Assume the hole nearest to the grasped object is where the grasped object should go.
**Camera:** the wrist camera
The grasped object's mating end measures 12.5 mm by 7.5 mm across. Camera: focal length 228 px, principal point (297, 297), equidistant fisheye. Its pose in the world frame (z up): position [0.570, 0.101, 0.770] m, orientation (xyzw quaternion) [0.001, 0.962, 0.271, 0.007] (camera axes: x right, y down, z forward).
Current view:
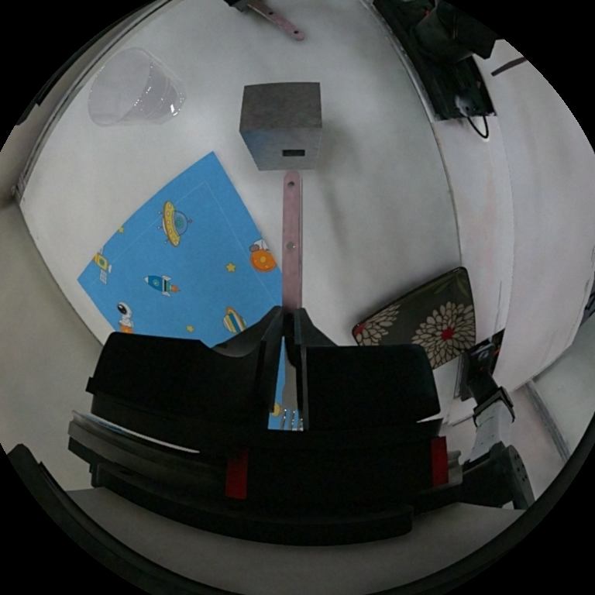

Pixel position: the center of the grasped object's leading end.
(293, 173)
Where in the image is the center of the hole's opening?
(293, 153)
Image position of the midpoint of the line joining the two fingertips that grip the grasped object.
(290, 303)
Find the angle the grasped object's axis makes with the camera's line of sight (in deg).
57
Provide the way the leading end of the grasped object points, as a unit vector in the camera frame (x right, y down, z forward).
[0.00, -1.00, 0.04]
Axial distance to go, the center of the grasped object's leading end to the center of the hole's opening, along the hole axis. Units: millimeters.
15.9 mm
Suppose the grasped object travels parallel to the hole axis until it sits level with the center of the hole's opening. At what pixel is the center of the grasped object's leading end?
(293, 155)
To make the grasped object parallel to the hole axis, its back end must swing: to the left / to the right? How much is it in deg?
0 deg
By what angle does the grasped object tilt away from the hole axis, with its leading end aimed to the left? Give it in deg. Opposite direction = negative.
0
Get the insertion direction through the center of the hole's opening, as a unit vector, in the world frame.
[0.00, -0.93, -0.36]
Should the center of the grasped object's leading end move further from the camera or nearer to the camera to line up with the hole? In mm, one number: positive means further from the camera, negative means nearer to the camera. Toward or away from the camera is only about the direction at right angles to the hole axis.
-3.6
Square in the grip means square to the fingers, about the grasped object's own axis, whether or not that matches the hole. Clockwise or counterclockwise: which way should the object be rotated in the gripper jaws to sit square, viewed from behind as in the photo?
Clockwise
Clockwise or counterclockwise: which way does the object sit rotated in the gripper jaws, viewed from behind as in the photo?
Counterclockwise
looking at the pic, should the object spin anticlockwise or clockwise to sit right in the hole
clockwise
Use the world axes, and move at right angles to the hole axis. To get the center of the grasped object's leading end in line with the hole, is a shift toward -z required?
no
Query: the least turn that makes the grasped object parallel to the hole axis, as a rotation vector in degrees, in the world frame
[-12, 0, 0]
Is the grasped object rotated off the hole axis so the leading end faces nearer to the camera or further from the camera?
further
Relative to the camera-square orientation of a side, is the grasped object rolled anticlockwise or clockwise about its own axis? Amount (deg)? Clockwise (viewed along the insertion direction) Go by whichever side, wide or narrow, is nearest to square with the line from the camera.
Can't tell exactly from this view: somewhere between 2 deg anticlockwise and 29 deg anticlockwise. I'd look again from closer, or from another side.
